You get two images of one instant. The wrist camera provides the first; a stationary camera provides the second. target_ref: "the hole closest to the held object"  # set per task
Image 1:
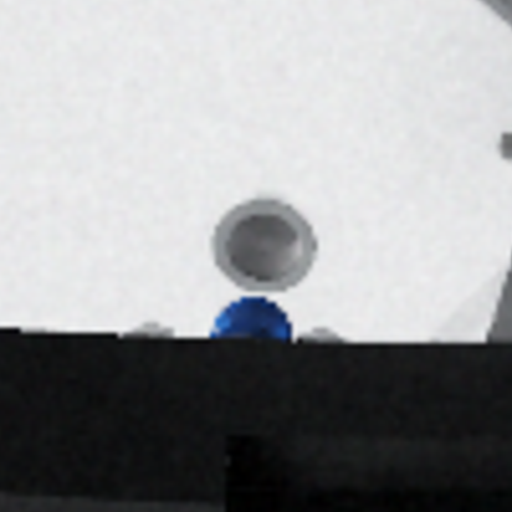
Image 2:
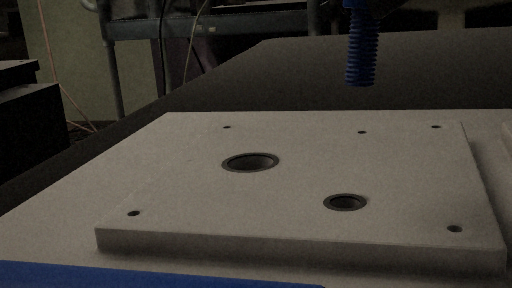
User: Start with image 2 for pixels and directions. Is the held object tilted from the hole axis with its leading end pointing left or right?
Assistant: Left

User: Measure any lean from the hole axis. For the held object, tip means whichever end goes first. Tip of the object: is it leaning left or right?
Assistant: Left.

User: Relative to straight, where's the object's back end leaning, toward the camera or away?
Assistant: It's leaning away from the camera.

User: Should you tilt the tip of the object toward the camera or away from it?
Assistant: away

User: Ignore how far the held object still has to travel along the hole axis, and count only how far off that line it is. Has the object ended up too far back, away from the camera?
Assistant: Yes

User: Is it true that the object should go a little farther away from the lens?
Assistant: No
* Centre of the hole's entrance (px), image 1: (264, 247)
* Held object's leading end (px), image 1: (252, 332)
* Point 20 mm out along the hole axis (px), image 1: (252, 317)
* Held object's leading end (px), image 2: (358, 85)
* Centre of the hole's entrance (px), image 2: (344, 202)
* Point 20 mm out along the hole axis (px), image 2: (342, 136)
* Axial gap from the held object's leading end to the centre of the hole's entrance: 34 mm
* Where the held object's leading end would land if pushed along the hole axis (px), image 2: (361, 199)
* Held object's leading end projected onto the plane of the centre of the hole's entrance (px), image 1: (273, 209)
